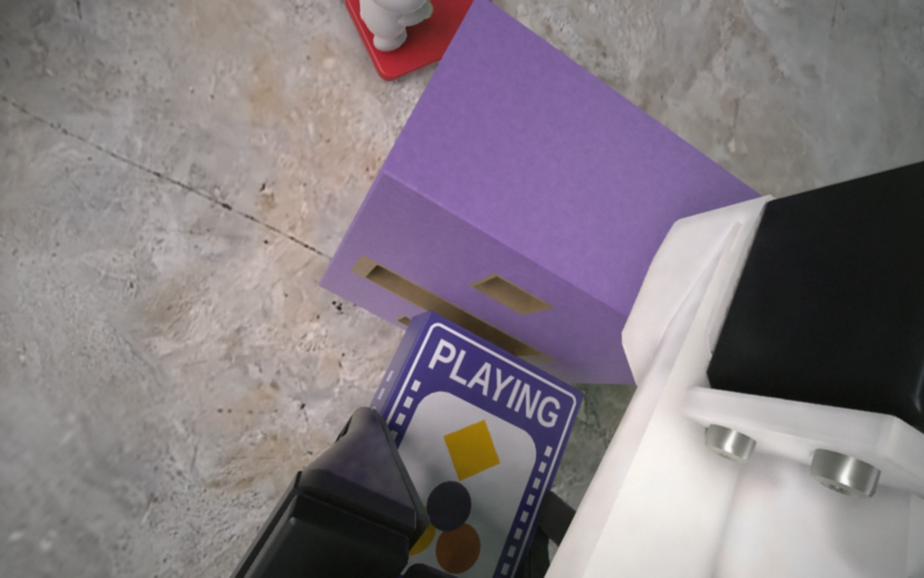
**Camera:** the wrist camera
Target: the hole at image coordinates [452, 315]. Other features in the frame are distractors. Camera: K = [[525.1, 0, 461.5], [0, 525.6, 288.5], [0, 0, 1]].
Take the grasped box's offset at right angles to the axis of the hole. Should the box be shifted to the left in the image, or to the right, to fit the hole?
It should be shifted to the left.
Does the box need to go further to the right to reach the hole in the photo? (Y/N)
N
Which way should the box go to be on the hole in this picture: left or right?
left
